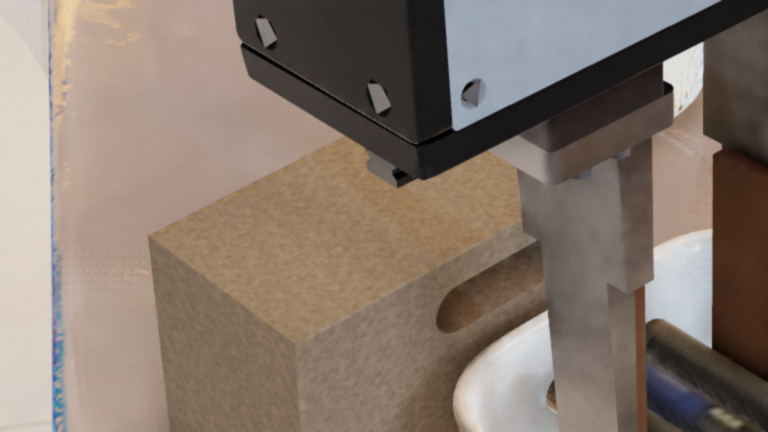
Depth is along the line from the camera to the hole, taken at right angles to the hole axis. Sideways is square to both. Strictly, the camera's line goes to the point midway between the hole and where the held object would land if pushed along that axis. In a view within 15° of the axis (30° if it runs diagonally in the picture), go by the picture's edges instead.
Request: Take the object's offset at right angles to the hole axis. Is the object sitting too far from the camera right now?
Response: Yes
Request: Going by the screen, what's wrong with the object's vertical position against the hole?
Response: It's low
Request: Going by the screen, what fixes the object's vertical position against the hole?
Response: Bring it higher
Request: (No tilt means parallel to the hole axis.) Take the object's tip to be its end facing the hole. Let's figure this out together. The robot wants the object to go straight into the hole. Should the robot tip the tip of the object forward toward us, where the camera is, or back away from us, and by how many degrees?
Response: Forward toward us, 5 degrees.
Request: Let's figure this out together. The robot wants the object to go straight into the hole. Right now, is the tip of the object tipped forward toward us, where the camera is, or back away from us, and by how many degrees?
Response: Back away from us, 5 degrees.
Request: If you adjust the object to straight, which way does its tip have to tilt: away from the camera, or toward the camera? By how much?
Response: Toward the camera, 5 degrees
